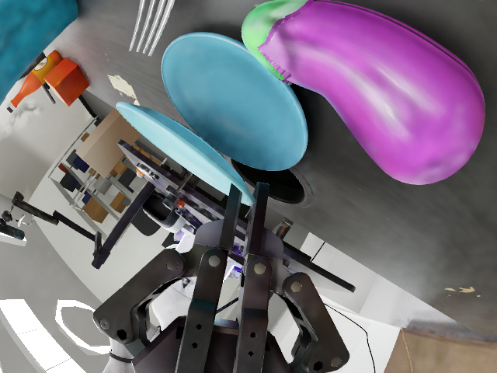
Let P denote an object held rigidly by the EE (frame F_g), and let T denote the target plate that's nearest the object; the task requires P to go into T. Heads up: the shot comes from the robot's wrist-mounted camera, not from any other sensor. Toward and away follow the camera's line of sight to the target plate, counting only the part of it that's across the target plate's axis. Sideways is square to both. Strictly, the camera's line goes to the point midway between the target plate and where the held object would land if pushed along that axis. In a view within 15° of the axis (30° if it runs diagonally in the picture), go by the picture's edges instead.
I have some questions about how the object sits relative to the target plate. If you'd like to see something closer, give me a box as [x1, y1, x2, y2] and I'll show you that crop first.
[70, 0, 340, 270]
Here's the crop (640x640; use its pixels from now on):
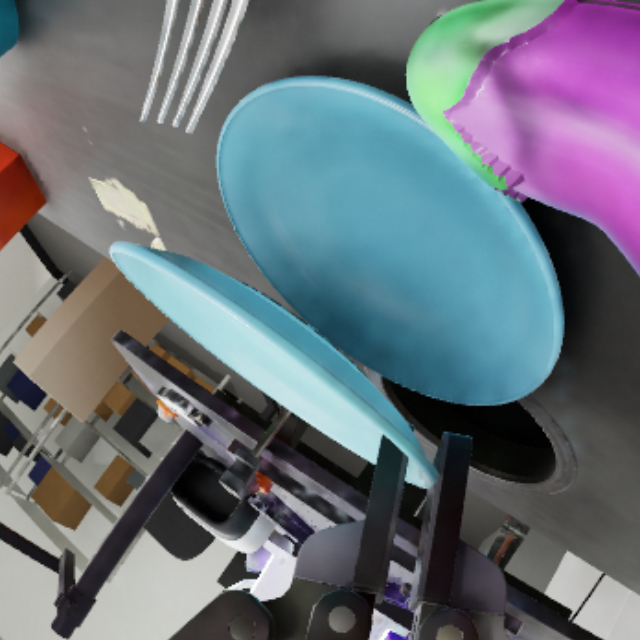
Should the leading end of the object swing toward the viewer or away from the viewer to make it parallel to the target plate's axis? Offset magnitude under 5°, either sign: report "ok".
Away
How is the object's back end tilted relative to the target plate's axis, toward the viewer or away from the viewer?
Away
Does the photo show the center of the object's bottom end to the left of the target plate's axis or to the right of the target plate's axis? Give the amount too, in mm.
Left, 1 mm
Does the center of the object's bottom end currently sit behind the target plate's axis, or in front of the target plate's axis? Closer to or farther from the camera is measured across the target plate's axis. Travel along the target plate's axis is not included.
Behind
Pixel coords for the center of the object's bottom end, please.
(293, 340)
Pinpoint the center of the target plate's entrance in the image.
(363, 266)
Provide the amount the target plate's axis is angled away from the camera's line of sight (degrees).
59°
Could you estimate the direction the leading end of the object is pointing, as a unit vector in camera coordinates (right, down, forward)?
[0.54, -0.82, 0.16]
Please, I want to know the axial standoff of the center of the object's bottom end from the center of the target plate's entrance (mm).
20 mm
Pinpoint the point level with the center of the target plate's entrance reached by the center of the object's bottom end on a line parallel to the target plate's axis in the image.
(340, 286)
